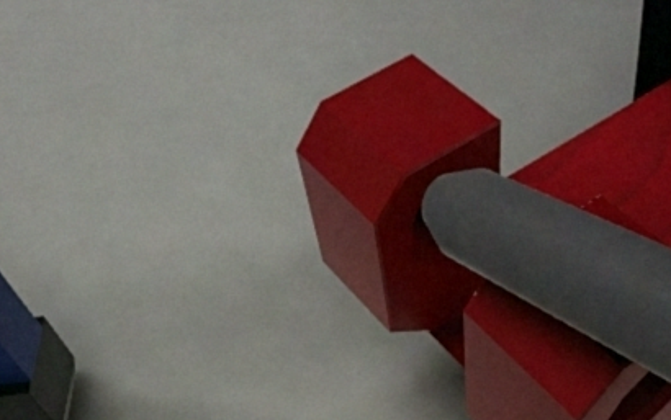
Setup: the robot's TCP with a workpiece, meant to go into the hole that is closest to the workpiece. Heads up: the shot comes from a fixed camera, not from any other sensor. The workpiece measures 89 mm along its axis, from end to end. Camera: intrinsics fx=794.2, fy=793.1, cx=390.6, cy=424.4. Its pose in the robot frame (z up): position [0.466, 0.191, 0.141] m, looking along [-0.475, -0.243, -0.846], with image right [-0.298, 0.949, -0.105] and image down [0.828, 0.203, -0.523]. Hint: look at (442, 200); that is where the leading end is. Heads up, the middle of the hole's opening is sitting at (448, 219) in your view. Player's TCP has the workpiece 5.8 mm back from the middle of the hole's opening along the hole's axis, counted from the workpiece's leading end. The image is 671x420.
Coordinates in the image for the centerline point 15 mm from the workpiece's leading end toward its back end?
(561, 260)
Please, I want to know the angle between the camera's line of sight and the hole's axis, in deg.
55
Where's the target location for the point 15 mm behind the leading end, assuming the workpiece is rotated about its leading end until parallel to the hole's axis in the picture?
(554, 300)
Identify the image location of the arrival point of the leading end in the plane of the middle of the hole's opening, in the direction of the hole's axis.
(404, 167)
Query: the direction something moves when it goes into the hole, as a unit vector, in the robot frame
[-0.60, -0.80, 0.02]
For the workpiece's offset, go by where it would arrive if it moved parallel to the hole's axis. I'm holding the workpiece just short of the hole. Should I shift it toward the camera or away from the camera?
I should shift it away from the camera.
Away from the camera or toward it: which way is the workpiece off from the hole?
toward
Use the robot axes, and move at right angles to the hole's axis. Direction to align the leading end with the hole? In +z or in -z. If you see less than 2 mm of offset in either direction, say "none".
-z
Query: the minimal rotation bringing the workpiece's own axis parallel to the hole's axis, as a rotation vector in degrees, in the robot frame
[-12, 9, -3]
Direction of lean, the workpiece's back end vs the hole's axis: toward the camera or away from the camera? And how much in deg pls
11° toward
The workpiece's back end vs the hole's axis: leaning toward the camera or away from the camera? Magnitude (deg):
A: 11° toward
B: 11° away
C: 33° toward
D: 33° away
A
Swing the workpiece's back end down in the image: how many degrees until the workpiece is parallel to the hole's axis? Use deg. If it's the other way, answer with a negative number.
10
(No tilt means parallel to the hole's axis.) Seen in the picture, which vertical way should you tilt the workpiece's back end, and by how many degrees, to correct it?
Down, 10°
